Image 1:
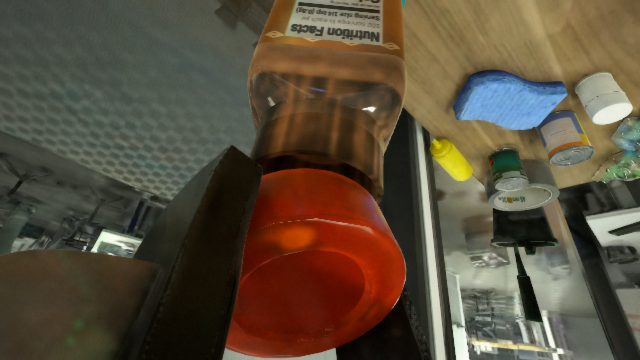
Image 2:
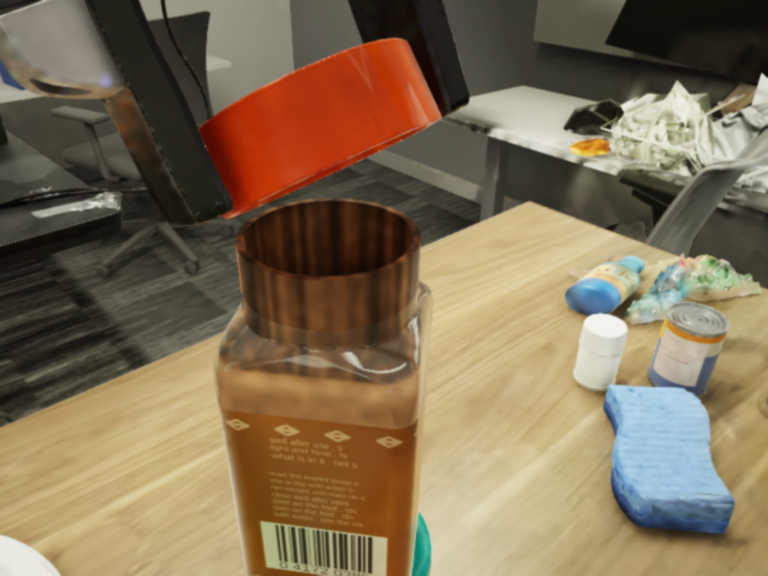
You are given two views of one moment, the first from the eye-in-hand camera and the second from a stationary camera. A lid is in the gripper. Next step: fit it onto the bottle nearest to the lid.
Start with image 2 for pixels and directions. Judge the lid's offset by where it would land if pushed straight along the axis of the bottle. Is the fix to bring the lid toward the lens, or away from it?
Away from the lens, 2.0 mm.
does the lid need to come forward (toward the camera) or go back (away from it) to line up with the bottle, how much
back, 2.0 mm
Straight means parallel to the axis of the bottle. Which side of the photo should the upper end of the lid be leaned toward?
The right.
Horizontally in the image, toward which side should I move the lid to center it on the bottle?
The left.
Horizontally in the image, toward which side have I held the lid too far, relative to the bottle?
The right.
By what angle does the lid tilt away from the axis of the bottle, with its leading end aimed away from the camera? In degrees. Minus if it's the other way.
-23
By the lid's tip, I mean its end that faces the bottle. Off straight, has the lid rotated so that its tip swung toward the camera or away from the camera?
Toward the camera
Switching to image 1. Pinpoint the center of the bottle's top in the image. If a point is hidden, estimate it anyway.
(312, 192)
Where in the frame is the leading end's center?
(297, 246)
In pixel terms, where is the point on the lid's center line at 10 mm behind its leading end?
(302, 280)
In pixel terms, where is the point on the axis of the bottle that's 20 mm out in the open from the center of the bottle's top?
(300, 268)
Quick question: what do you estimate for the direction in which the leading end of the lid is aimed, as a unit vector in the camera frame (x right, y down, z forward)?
[-0.17, -0.51, 0.84]
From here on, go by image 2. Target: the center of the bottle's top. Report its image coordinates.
(328, 234)
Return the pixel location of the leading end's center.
(333, 169)
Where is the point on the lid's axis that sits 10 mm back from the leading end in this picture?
(310, 119)
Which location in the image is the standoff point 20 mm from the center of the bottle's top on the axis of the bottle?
(324, 138)
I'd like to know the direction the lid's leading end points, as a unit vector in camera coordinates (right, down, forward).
[0.42, 0.89, 0.17]
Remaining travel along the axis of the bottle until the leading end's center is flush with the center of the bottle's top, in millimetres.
14.6 mm
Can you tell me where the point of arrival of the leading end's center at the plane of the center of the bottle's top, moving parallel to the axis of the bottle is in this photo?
(335, 238)
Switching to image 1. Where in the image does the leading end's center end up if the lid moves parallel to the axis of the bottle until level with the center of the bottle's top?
(306, 195)
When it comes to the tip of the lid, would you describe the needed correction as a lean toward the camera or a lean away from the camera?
Toward
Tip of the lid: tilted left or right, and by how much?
Left by 13°
